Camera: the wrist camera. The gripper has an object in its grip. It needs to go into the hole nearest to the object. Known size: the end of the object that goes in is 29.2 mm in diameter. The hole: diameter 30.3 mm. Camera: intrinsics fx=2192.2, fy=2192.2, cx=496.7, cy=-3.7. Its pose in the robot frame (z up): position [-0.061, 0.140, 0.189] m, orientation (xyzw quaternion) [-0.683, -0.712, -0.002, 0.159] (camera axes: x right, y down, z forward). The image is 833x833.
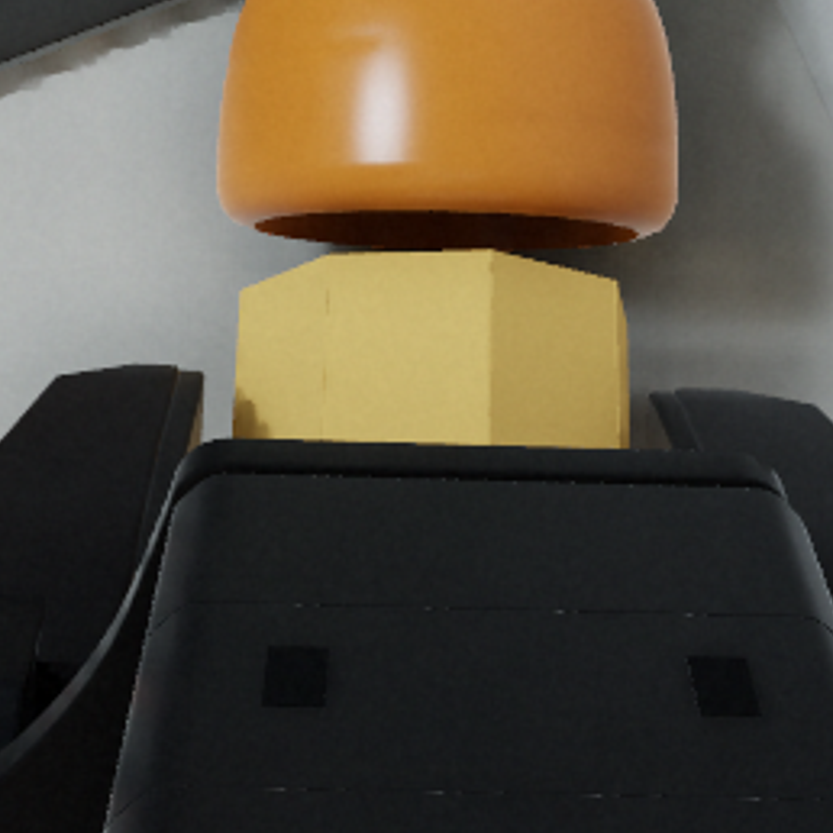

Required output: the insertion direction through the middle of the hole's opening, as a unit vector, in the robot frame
[-1.00, 0.00, 0.02]

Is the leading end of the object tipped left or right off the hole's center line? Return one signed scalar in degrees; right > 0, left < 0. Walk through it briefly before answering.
Leading end at (438, 306)
10 mm back along its center line: (435, 432)
If it were straight, that would be at (434, 435)
The difference has a component of 0.3 px right
At about 12.88 px/mm, that's 0.3 / 12.88 = 0.0 mm
Its back end leans asin(0.0 / 10) = 0° that way
Answer: 0

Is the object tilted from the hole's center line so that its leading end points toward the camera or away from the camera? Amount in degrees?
12° away
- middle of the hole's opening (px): (445, 230)
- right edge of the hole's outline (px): (639, 235)
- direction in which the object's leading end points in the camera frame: [0.01, -0.92, 0.40]
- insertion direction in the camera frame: [0.02, -0.98, 0.20]
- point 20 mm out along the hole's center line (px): (439, 488)
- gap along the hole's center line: 5.9 mm
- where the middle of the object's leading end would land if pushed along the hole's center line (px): (440, 230)
